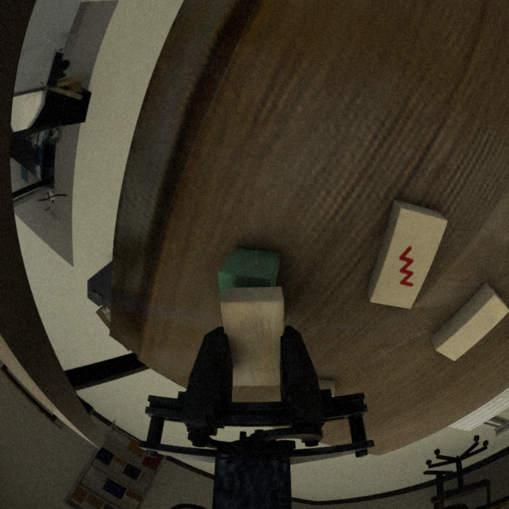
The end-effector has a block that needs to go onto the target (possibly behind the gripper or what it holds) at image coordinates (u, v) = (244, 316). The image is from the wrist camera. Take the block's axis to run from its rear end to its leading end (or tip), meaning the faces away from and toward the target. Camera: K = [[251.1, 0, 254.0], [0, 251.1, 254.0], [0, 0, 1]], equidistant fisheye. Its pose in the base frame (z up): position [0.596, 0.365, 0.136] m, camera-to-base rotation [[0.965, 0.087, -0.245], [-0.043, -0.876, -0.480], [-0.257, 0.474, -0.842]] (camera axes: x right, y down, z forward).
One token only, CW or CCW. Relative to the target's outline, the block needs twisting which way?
CW

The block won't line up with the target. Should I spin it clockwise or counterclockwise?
Spin it 4° clockwise.

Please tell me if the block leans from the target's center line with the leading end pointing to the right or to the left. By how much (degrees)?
11 deg left

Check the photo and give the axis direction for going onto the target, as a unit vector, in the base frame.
[0.00, 0.00, -1.00]

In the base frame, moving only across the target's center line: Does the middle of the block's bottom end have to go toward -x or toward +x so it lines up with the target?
-x

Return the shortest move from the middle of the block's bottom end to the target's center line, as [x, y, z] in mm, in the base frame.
[-9.9, 0.8, 0.0]

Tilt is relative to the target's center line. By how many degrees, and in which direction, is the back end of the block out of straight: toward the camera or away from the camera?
12°, toward the camera

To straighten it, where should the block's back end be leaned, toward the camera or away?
It should be leaned away from the camera.
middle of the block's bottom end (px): (256, 333)
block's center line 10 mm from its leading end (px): (255, 344)
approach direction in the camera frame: [0.26, -0.47, 0.84]
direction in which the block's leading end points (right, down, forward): [0.02, -0.35, 0.94]
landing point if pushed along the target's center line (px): (260, 320)
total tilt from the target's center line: 16 deg
